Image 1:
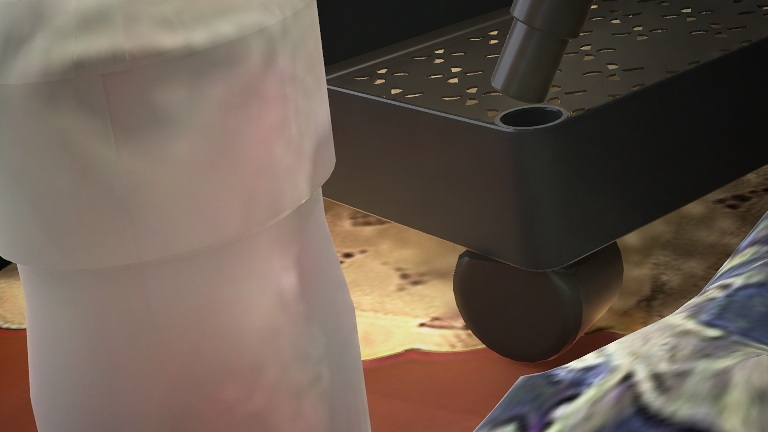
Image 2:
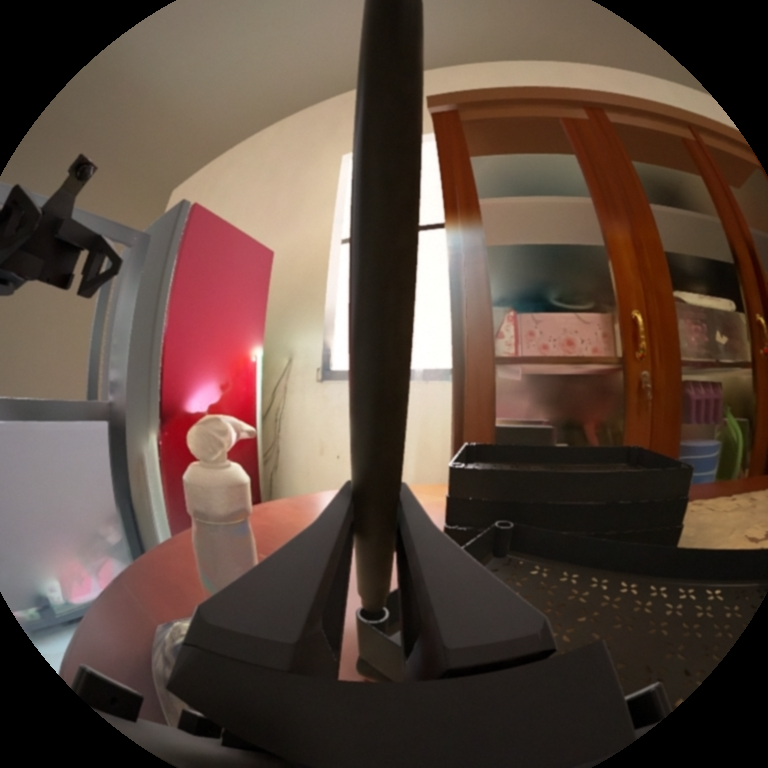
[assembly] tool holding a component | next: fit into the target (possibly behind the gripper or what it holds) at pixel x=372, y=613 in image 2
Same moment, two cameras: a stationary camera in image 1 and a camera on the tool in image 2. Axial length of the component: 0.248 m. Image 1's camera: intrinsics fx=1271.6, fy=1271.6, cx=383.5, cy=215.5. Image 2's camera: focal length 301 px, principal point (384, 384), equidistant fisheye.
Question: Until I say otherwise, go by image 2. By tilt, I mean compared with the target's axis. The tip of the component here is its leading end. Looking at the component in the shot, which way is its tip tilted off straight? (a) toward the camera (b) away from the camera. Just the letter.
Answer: b

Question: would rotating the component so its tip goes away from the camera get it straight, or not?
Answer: no

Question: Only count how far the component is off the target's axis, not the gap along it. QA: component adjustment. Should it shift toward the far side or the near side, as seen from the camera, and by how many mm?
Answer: Near side, 2.7 mm

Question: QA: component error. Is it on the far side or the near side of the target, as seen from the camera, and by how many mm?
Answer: Far side, 2.7 mm
